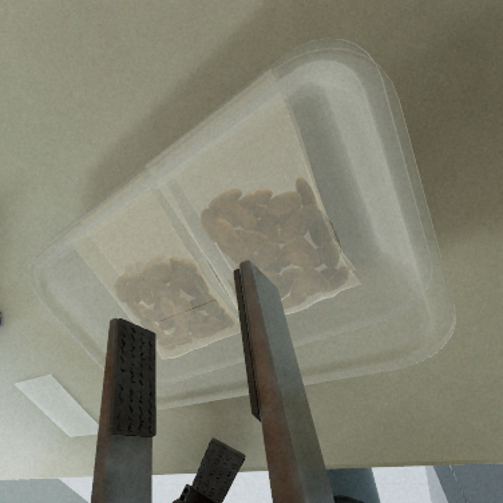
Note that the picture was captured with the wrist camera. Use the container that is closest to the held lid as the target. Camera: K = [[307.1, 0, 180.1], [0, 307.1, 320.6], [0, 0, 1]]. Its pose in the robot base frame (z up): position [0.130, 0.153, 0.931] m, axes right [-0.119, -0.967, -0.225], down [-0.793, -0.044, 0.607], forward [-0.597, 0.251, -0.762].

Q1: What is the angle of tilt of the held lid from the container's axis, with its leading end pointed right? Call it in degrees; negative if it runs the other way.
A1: 5
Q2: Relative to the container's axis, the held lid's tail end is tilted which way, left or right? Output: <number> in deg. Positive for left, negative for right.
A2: 5
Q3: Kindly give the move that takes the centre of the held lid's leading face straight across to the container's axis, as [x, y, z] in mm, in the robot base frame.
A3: [4.5, -1.7, 0.0]
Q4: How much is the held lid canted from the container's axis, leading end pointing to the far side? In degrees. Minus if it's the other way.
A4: -1
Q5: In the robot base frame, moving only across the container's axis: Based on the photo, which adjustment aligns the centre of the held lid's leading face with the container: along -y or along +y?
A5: -y
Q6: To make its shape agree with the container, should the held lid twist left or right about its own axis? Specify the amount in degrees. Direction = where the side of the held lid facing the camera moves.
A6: 0 degrees
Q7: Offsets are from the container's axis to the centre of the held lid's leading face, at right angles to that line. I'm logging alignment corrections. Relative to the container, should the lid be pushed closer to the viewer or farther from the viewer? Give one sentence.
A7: It should be pushed closer to the viewer.
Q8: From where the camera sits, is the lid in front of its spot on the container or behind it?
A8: behind
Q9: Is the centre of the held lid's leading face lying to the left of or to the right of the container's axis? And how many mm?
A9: 0.2 mm left
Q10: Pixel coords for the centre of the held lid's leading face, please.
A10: [202, 303]
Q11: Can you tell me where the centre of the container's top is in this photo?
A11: [210, 277]
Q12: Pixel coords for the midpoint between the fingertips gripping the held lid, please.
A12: [187, 306]
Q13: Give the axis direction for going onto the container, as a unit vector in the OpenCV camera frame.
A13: [0.23, -0.61, 0.76]
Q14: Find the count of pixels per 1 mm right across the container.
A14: 2.0
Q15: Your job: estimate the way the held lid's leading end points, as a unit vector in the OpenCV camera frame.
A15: [0.31, -0.60, 0.74]
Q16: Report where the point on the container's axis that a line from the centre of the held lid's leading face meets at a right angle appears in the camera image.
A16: [205, 295]
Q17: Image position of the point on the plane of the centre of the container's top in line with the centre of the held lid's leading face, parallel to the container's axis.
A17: [208, 285]
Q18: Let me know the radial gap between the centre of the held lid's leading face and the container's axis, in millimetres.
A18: 4.8
